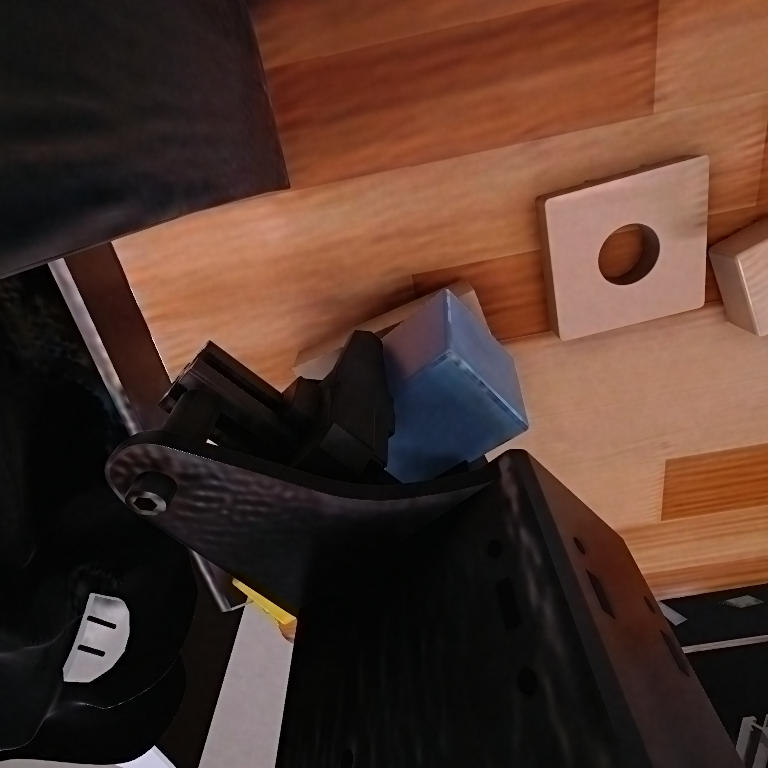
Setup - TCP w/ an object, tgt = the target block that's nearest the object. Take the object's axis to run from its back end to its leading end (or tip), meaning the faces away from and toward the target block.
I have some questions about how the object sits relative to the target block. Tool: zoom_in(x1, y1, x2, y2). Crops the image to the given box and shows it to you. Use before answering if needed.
zoom_in(190, 120, 620, 550)
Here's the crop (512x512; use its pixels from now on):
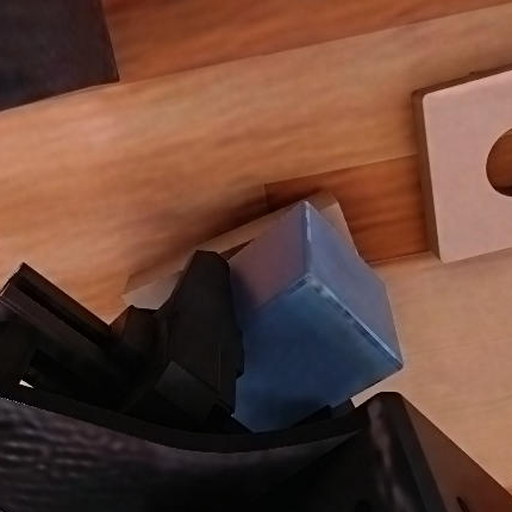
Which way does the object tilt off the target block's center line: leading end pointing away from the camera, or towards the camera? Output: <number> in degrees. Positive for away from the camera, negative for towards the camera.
-11
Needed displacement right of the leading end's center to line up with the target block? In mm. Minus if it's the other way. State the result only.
0.5
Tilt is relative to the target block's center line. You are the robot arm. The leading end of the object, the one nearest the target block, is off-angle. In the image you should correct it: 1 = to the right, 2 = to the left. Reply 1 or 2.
2
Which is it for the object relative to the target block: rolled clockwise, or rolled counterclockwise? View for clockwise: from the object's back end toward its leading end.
counterclockwise
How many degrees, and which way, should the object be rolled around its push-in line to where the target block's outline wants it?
21° clockwise.
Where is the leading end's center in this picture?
(248, 314)
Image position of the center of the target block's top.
(249, 297)
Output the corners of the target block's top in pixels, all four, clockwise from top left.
(120, 294), (339, 200), (376, 301), (170, 381)
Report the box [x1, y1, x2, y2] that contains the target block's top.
[120, 200, 376, 381]
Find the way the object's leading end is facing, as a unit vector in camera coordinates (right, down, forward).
[0.09, -0.61, 0.79]
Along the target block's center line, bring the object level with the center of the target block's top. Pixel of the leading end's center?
(246, 296)
